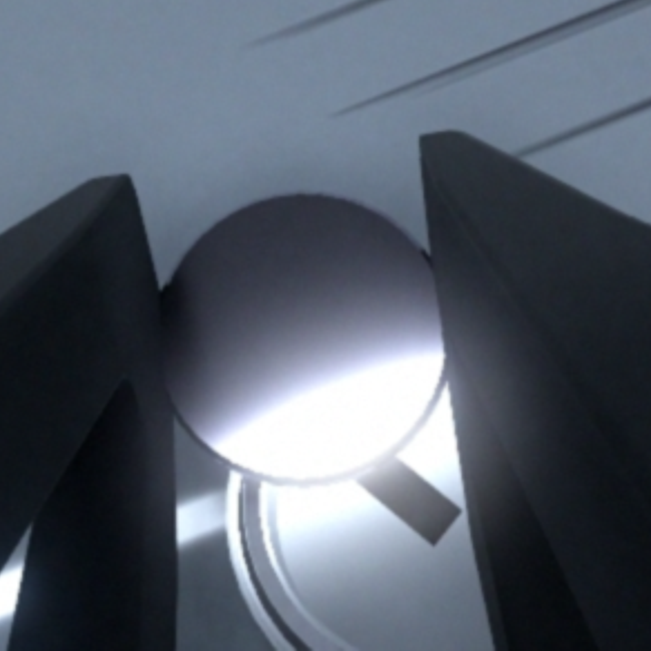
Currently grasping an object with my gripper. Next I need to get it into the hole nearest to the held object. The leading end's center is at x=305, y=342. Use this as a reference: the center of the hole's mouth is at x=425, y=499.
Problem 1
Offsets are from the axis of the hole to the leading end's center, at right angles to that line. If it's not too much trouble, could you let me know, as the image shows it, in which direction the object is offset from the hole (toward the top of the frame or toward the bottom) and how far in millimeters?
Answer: Toward the top of the frame, 10 mm

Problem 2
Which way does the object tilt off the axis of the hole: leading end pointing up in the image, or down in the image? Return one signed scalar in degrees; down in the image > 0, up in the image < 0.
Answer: 0

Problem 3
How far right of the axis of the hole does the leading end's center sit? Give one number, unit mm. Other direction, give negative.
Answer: -8

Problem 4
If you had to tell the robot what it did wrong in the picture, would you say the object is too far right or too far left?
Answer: I'd say it's too far left.
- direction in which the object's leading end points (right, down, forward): [0.11, 0.28, 0.95]
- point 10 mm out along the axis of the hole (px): x=424, y=480
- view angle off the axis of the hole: 7°

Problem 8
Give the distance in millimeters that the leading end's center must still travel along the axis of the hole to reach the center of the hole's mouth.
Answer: Unclear when looking along the axis: about 0 to 11 mm. A look from the side would help.
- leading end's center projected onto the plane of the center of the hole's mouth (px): x=311, y=358
